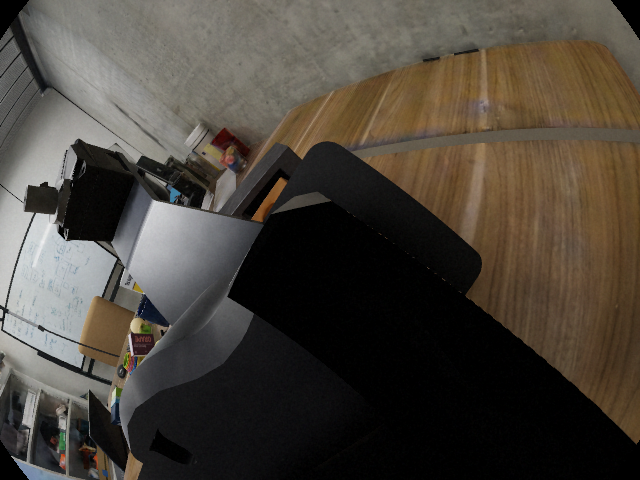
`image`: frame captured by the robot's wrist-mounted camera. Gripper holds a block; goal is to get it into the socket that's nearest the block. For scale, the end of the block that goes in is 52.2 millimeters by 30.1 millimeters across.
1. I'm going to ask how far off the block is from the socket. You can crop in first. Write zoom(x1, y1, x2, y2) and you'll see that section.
zoom(200, 140, 340, 280)
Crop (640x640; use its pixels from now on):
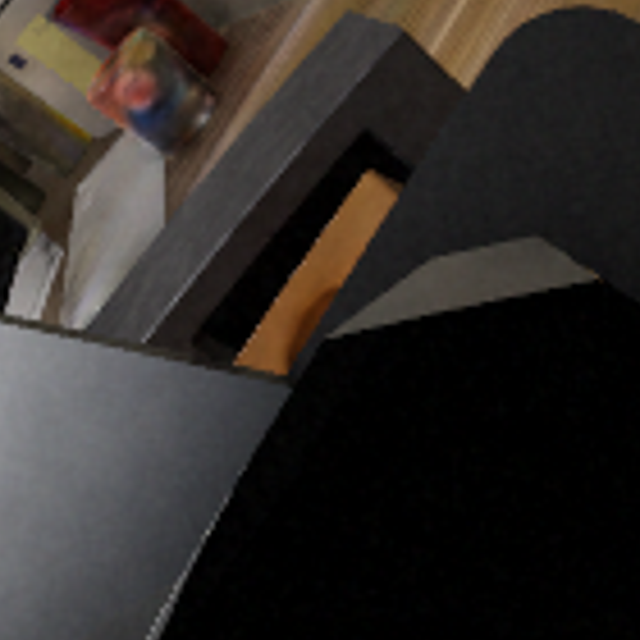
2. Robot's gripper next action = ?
Tilt the block's tail end 5.3° toward the top of the picture, pivoting on its leading end. Roll it 7.6° clockwise, as seen from its tail end. Move the block 0.002 m to the left and 0.003 m toward the top of the picture. Then slide it straight in.
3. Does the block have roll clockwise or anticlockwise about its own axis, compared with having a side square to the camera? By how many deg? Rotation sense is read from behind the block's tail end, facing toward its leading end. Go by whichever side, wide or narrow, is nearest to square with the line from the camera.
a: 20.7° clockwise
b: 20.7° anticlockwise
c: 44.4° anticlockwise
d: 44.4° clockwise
b
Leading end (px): (354, 297)
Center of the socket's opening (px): (340, 279)
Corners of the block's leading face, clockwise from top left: (372, 158), (481, 229), (340, 423), (227, 368)
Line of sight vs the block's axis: 31.1°
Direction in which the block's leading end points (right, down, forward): [-0.44, -0.52, 0.73]
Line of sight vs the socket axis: 26.7°
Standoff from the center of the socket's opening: 0.003 m
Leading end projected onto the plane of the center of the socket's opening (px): (350, 293)
